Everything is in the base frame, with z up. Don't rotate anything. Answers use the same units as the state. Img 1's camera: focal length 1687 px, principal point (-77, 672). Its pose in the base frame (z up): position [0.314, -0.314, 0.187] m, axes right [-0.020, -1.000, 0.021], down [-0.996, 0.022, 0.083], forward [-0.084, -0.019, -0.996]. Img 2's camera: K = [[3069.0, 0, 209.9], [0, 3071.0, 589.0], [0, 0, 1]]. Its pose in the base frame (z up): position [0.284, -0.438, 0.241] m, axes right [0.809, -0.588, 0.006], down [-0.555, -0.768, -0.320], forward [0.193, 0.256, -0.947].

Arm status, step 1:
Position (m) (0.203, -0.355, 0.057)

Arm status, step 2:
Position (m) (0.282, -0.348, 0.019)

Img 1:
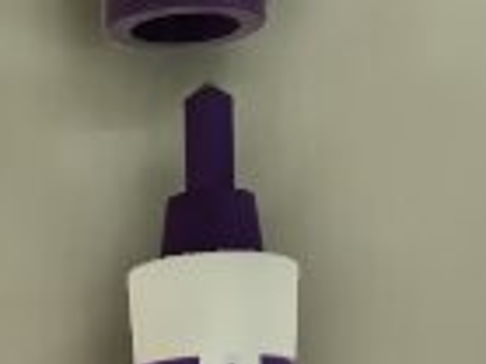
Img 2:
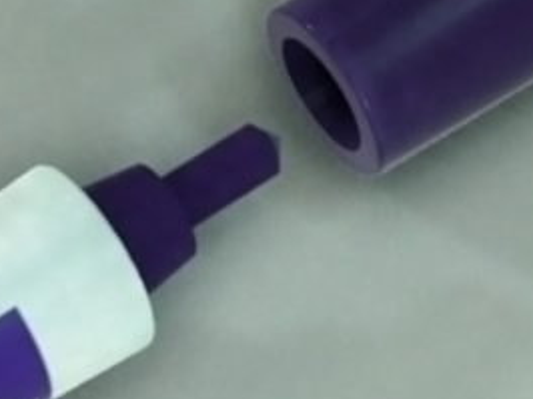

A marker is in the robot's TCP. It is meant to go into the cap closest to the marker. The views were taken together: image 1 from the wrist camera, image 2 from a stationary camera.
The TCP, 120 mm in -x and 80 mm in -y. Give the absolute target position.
(0.162, -0.428, 0.019)
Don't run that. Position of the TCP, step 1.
(0.203, -0.355, 0.057)
